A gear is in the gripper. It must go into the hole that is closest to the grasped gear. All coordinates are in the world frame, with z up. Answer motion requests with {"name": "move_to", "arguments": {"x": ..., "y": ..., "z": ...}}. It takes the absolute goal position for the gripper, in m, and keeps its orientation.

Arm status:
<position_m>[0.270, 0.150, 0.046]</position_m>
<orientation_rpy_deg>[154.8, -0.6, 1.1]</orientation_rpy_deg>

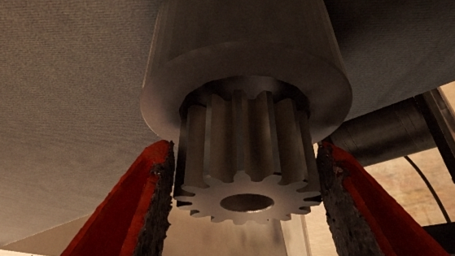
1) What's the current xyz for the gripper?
[0.270, 0.150, 0.046]

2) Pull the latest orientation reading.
[154.8, -0.6, 1.1]
